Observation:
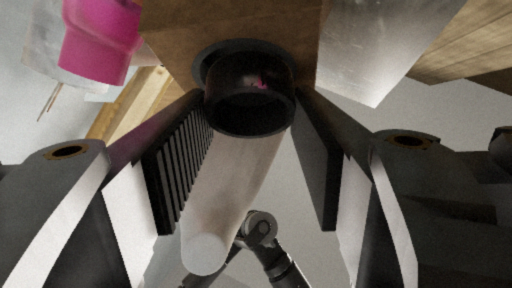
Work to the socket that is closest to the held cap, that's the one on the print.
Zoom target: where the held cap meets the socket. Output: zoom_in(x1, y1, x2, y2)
zoom_in(150, 20, 310, 180)
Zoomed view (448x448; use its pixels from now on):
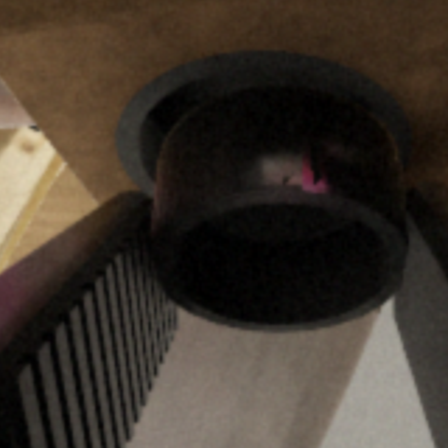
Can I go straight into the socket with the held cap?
Not yet. Swing the held cap's back end 6° to the far side, pivoting on its leading end. Shift the held cap 2 mm left and 2 mm to the far side. Then slide it straight in.
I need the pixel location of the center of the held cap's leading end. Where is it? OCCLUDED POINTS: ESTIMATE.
(279, 171)
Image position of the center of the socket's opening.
(265, 157)
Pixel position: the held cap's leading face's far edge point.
(279, 240)
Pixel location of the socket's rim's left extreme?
(139, 157)
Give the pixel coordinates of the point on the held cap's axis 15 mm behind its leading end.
(280, 257)
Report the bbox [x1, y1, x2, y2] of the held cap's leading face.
[159, 79, 399, 240]
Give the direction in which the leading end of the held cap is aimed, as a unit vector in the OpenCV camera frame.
[-0.02, -0.89, 0.45]
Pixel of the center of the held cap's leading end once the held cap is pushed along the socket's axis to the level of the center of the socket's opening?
(279, 149)
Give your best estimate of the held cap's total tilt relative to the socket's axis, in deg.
6°
